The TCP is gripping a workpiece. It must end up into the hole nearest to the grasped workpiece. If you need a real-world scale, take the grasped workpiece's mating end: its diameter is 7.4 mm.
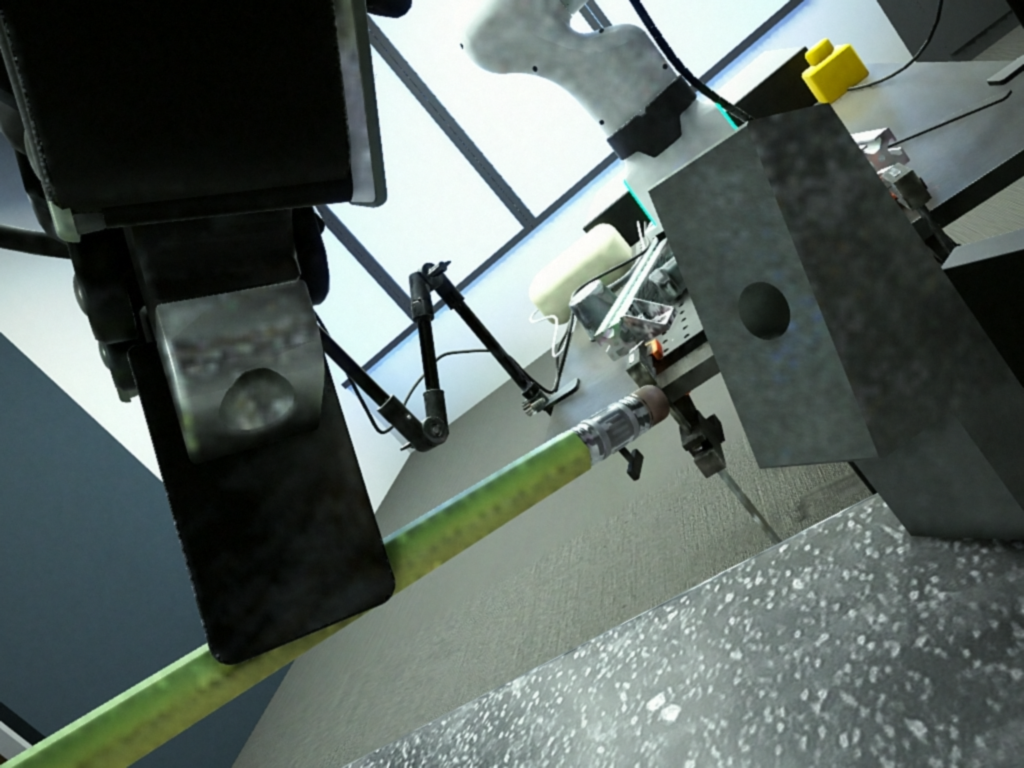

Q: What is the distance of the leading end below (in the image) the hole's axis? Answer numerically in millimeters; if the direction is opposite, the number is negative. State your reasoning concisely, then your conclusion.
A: Leading end at [656, 401], hole at [763, 311]
Gap along the axis ≈ 34.5 mm
Pushed straight in, it lands at [777, 342]
Its miss has a component of 33.7 px toward the bottom of the picture
Scale that way ≈ 4.97 px/mm
Offset = 33.7 / 4.97 = 6.8 mm
Answer: 6.8
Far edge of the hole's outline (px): [742, 321]
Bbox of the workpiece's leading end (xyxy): [642, 383, 671, 418]
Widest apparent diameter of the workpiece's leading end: 39 px
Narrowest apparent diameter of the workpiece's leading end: 24 px
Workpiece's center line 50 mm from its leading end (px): [418, 548]
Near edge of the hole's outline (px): [786, 299]
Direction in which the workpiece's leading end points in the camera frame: [0.78, -0.40, 0.48]
